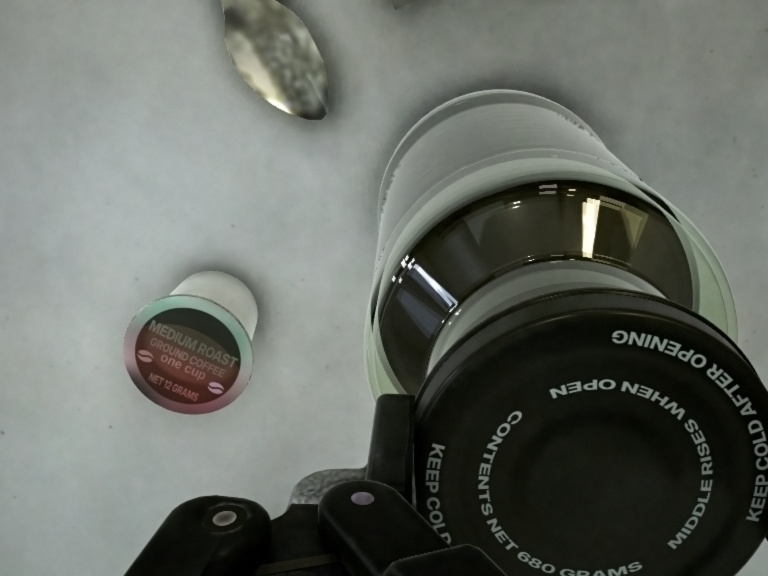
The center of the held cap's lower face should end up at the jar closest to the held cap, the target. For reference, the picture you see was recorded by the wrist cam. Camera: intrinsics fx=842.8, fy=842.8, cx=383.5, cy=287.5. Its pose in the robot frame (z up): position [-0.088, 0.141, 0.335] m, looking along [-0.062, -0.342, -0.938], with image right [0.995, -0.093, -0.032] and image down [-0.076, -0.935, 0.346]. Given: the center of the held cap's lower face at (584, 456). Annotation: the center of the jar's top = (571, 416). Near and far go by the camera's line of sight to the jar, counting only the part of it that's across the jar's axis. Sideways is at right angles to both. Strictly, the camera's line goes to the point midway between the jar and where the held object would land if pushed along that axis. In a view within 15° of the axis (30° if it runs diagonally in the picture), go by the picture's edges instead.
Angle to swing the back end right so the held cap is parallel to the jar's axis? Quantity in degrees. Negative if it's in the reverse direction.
0

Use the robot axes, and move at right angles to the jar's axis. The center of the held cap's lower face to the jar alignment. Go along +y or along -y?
-y

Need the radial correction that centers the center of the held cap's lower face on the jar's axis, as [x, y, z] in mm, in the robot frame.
[1.0, -2.7, 0.0]

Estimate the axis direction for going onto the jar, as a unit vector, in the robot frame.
[0.00, 0.00, -1.00]

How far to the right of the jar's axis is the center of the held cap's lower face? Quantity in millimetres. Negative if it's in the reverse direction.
-0.2
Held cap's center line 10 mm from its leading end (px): (595, 486)
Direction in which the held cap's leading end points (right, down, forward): [0.04, -0.34, 0.94]
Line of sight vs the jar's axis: 31 degrees
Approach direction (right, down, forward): [0.03, -0.35, 0.94]
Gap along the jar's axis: 19.8 mm
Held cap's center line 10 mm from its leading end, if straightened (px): (595, 486)
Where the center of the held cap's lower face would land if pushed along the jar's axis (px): (566, 405)
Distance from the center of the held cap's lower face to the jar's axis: 2.9 mm
